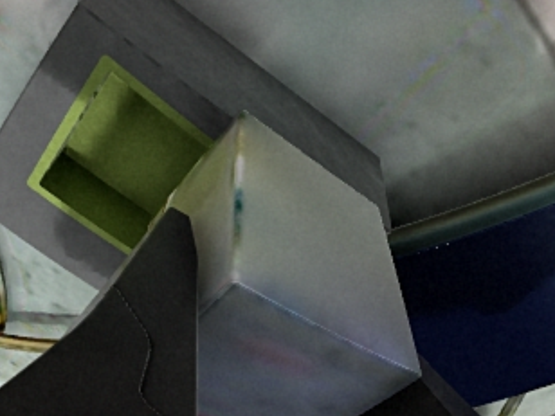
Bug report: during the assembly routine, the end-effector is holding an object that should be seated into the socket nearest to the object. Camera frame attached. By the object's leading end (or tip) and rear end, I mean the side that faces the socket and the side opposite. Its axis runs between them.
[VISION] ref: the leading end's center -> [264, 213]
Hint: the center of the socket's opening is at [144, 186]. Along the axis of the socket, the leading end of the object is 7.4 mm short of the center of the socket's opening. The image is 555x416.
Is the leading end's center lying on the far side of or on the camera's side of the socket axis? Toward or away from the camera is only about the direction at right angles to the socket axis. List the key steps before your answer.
Leading end at [264, 213], socket at [144, 186]
Gap along the axis ≈ 7.4 mm
Pushed straight in, it lands at [267, 191]
Its miss has a component of 28.7 px towards the camera
Scale that way ≈ 3.49 px/mm
Offset = 28.7 / 3.49 = 8.2 mm
Answer: camera's side

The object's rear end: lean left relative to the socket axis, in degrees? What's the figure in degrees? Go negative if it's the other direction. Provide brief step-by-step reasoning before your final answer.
Leading end at [264, 213]
30 mm back along its center line: [265, 327]
If it were straight, that would be at [249, 325]
The difference has a component of 16.2 px right
At about 6.01 px/mm, that's 16.2 / 6.01 = 2.7 mm
Its rear end leans asin(2.7 / 30) = 5° that way, so its leading end points left
Answer: -5
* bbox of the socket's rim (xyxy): [31, 71, 273, 276]
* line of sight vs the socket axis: 41°
